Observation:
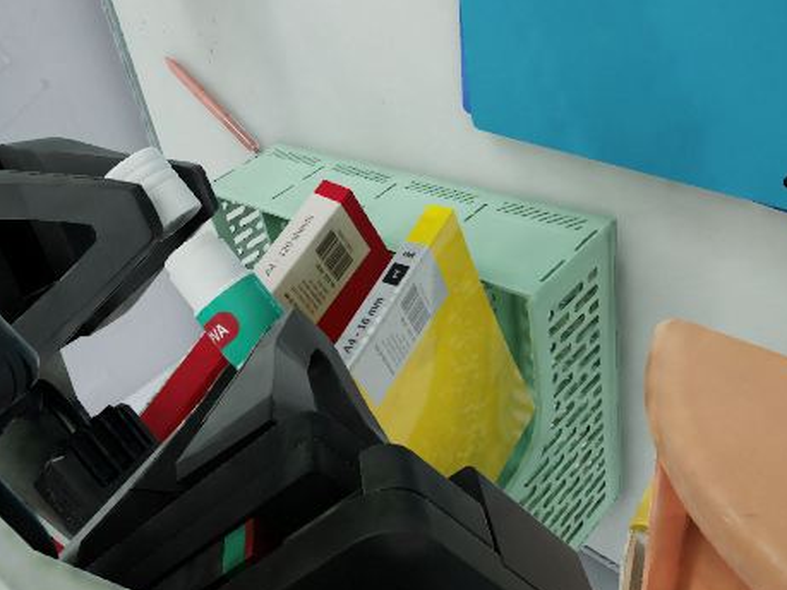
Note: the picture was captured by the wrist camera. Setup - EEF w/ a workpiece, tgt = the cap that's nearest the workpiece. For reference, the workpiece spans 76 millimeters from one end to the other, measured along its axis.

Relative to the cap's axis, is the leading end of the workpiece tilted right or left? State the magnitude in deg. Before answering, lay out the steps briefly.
Leading end at [187, 247]
20 mm back along its center line: [234, 306]
If it were straight, that would be at [234, 307]
The difference has a component of 0.3 px left
At about 3.84 px/mm, that's 0.3 / 3.84 = 0.1 mm
Its rear end leans asin(0.1 / 20) = 0° that way
Final answer: 0 degrees

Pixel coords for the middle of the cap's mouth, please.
[172, 227]

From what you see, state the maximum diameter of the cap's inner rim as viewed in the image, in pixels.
66 px

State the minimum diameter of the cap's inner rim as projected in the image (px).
10 px

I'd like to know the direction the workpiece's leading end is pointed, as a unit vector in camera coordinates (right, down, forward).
[-0.62, -0.78, 0.07]

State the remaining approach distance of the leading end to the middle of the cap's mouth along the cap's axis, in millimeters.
7.3 mm

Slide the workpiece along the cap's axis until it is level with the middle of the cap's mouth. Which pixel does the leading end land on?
[170, 225]
